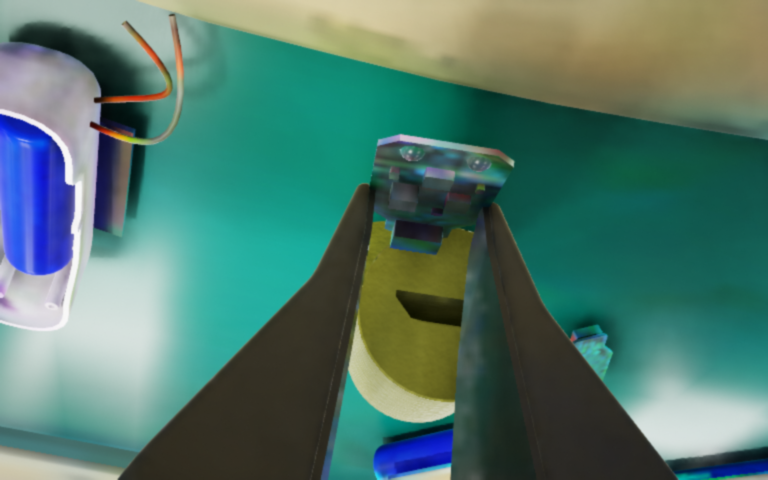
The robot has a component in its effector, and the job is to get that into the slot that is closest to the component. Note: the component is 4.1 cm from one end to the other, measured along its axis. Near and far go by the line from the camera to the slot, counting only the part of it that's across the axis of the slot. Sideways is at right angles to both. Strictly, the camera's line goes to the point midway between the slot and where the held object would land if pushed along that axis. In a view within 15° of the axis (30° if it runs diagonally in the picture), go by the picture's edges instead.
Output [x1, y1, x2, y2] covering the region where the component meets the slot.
[300, 70, 640, 410]
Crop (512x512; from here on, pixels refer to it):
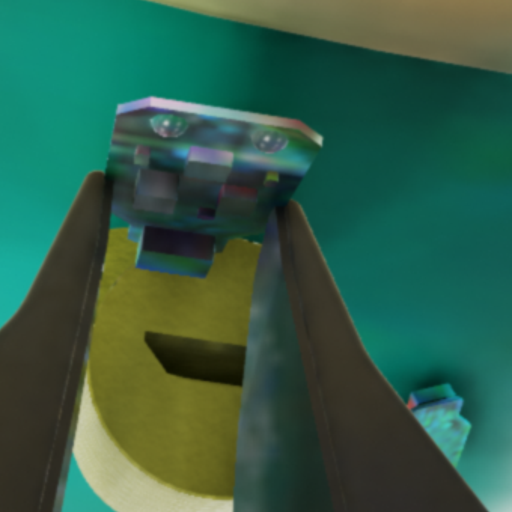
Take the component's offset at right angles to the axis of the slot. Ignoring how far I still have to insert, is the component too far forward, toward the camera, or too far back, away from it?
It's too far back.
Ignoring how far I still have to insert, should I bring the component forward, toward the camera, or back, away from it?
I should bring it forward.
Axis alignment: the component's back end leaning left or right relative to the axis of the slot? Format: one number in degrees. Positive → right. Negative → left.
-1
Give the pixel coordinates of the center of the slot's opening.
[221, 362]
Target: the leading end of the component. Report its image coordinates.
[172, 257]
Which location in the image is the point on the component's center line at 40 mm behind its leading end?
[222, 131]
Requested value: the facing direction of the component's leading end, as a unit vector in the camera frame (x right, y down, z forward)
[-0.09, 0.31, 0.95]
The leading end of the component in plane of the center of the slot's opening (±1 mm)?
no
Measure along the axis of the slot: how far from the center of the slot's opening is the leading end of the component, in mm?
19.1 mm
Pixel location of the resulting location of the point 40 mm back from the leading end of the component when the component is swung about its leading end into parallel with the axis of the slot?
[225, 136]
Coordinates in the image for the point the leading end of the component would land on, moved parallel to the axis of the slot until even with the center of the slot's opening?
[154, 297]
